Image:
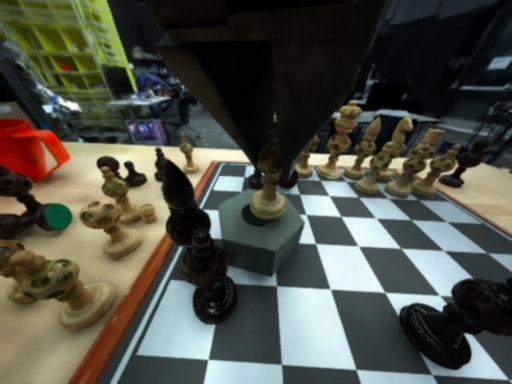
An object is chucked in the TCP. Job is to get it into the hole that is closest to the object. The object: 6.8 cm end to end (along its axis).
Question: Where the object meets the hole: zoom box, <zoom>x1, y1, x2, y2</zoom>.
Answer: <zoom>180, 70, 360, 250</zoom>
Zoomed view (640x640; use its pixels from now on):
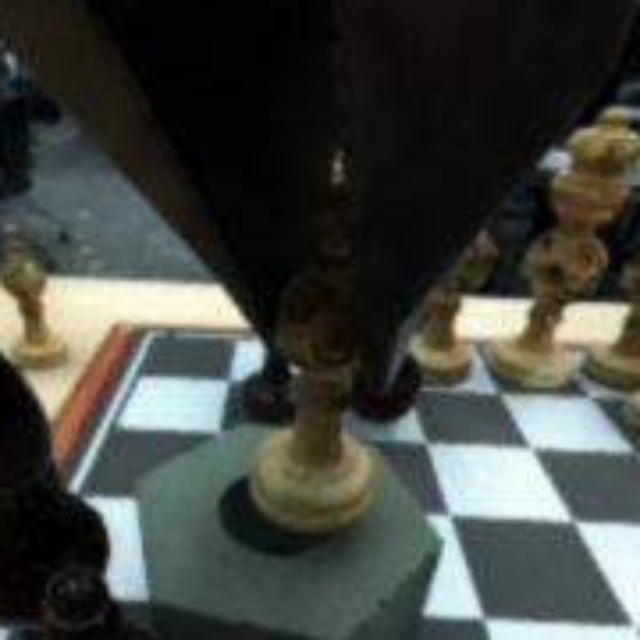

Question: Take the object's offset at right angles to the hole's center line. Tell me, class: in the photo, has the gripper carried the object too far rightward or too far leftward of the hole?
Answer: It has carried it too far rightward.

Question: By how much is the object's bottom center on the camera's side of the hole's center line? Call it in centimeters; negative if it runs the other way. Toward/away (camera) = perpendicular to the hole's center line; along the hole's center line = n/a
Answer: -0.1

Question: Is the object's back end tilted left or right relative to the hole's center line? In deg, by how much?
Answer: 1° right

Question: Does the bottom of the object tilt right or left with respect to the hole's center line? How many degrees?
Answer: 1° left

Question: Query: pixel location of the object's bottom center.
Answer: [311, 493]

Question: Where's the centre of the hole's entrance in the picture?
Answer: [281, 508]

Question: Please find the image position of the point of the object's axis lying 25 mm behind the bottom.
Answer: [321, 402]

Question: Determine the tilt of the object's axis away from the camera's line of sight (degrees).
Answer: 49

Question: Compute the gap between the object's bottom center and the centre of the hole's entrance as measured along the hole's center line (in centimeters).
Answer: 0.5

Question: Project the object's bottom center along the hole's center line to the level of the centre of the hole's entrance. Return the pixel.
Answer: [309, 508]
